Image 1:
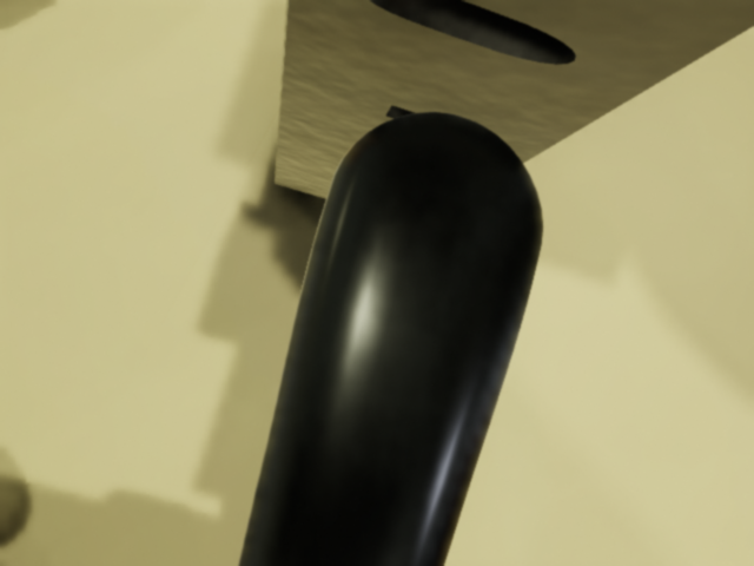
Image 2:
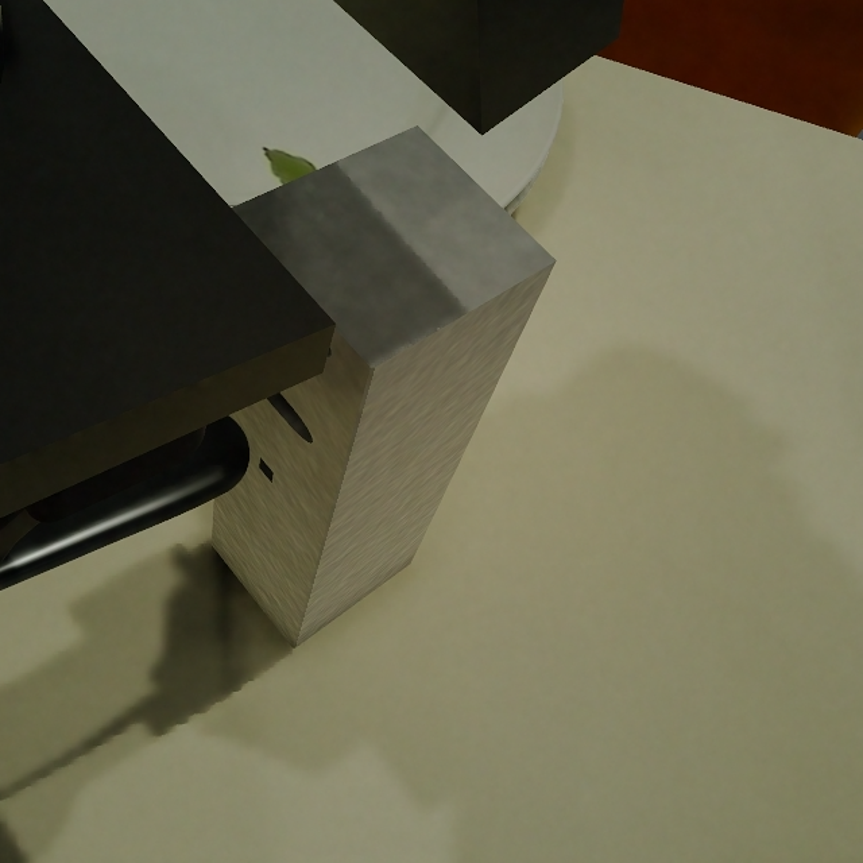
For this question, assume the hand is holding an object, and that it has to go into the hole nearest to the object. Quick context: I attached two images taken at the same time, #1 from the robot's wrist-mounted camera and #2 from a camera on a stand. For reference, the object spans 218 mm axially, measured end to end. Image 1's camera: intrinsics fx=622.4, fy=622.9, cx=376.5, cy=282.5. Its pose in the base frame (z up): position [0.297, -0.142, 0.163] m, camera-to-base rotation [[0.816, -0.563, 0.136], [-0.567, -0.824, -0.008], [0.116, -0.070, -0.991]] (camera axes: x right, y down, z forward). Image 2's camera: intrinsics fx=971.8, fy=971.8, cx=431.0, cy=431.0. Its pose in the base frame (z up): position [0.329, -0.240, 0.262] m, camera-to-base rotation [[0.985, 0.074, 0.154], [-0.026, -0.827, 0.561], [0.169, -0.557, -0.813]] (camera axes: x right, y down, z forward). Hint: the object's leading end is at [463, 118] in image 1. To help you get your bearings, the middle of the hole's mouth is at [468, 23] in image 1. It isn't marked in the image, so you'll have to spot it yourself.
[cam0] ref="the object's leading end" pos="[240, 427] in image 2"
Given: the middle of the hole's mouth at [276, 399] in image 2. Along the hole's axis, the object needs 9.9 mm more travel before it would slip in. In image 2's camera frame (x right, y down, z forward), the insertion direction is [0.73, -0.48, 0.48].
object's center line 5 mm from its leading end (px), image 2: [218, 438]
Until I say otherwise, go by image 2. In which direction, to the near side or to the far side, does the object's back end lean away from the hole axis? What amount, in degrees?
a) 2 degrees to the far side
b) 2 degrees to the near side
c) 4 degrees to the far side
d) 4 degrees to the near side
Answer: d
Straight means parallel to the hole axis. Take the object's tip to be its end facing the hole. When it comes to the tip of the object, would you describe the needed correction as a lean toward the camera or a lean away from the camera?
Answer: Toward
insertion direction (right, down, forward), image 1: [0.25, -0.96, 0.10]
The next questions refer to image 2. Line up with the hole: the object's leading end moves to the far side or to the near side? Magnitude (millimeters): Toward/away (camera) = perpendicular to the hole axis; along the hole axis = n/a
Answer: 1.6 mm to the far side
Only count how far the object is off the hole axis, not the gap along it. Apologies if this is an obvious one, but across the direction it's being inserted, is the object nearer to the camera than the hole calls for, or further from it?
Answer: nearer
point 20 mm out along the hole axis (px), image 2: [190, 448]
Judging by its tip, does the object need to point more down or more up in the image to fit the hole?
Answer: up
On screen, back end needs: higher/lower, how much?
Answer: Lower, 3°
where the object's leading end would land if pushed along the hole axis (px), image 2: [282, 403]
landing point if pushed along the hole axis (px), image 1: [487, 24]
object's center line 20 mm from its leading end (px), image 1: [414, 314]
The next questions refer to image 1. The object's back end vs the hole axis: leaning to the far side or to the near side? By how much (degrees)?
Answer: 5 degrees to the near side
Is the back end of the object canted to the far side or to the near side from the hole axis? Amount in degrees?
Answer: 5 degrees to the near side
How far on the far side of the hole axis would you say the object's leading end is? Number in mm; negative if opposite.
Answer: -0.6
